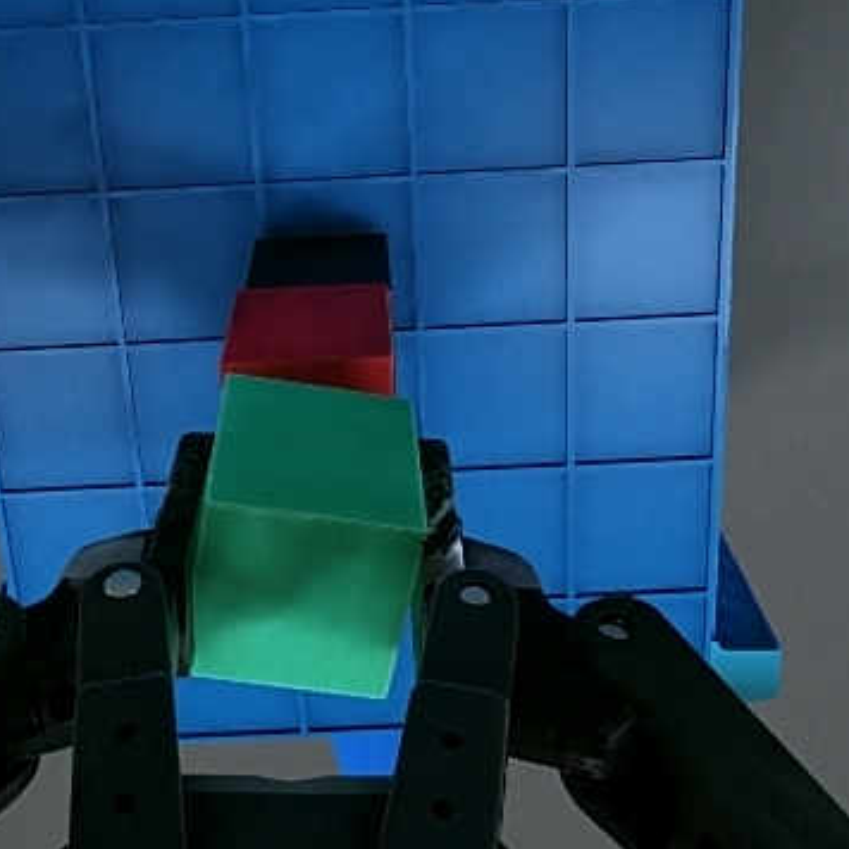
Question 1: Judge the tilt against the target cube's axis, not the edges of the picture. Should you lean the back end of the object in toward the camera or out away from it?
toward

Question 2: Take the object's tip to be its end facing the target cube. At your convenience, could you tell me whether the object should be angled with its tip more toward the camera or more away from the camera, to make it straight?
Away

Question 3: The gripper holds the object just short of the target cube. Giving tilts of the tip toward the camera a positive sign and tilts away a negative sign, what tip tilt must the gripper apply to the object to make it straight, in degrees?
-4°

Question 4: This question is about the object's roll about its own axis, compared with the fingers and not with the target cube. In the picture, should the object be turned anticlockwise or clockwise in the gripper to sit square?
anticlockwise

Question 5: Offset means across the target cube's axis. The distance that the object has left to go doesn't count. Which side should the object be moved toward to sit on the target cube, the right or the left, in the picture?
right

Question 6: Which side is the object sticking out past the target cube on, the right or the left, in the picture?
left

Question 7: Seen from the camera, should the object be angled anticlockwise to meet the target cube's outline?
Yes

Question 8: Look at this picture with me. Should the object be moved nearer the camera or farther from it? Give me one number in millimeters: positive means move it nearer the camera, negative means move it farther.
-4.3 mm

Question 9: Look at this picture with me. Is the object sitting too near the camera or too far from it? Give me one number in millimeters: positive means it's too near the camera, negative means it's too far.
+4.3 mm

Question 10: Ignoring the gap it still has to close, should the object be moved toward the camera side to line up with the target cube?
No
